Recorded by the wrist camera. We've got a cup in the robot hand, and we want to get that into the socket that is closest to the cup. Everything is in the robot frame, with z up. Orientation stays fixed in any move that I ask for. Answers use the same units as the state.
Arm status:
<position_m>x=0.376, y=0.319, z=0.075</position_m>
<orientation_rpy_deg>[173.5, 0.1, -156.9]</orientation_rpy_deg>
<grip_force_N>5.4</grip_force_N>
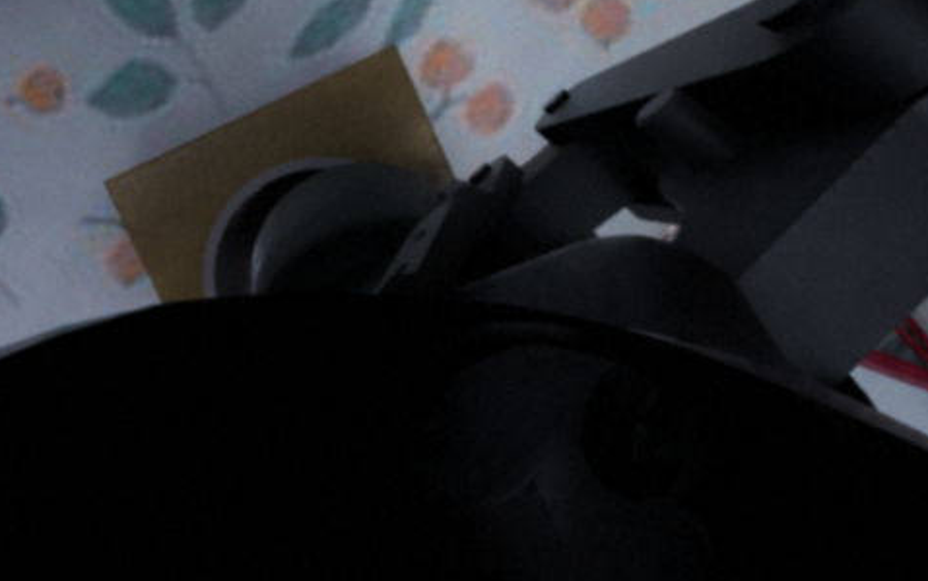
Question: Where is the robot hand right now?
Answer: x=0.376, y=0.319, z=0.075
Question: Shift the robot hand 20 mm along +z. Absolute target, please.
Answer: x=0.376, y=0.319, z=0.095
